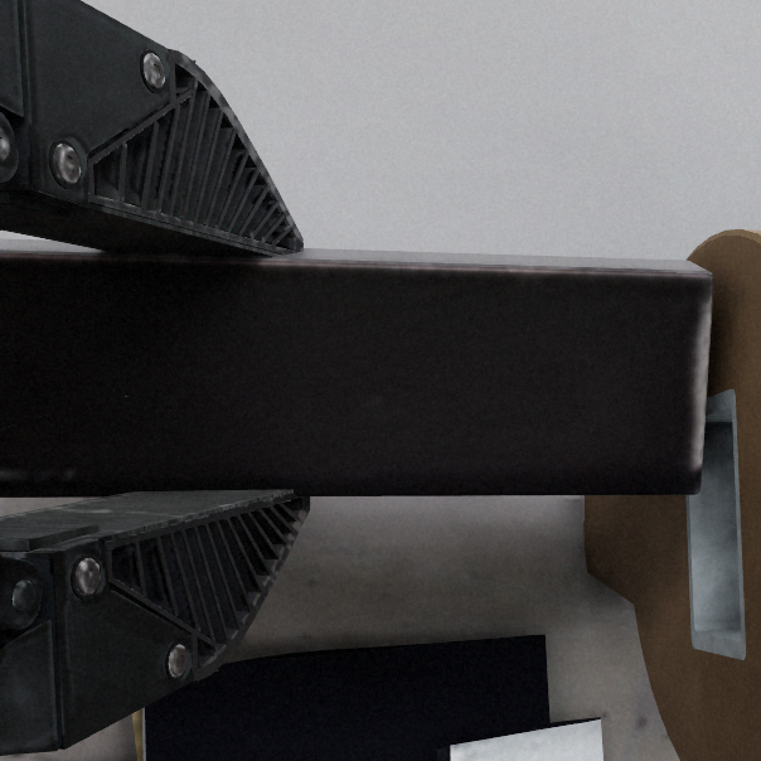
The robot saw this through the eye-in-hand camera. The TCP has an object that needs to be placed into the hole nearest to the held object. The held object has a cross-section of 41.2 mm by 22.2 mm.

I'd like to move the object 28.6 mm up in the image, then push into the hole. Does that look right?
No. That move goes the wrong way. Tilt the object's tail end 10 degrees closer to the camera, pivoting on its leading end. Twist it 21 degrees counterclockwise, as seen from its tail end. Shift the object 28.6 mm down in the image. Then slide it straight in.
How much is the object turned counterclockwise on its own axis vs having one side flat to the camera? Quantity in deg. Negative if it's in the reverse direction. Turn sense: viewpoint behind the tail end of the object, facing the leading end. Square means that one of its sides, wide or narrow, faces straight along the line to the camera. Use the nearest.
-11
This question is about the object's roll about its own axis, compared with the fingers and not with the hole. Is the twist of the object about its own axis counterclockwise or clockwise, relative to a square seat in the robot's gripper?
clockwise
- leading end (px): (696, 375)
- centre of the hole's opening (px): (712, 525)
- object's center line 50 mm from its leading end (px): (428, 372)
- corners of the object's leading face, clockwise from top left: (691, 259), (716, 271), (701, 496), (680, 463)
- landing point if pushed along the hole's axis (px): (711, 376)
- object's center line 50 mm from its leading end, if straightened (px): (430, 371)
